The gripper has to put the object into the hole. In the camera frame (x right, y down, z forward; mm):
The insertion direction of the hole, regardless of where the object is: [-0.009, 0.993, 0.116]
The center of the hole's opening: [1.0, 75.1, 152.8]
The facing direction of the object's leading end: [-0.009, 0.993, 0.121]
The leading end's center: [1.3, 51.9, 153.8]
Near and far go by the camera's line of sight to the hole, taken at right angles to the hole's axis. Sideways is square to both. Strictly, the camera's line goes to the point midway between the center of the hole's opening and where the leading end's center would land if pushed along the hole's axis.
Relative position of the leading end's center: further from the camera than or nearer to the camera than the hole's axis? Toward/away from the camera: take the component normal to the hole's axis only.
Further
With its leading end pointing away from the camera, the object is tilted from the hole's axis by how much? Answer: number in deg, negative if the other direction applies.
0
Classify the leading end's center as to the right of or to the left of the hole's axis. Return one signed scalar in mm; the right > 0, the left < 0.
0.1
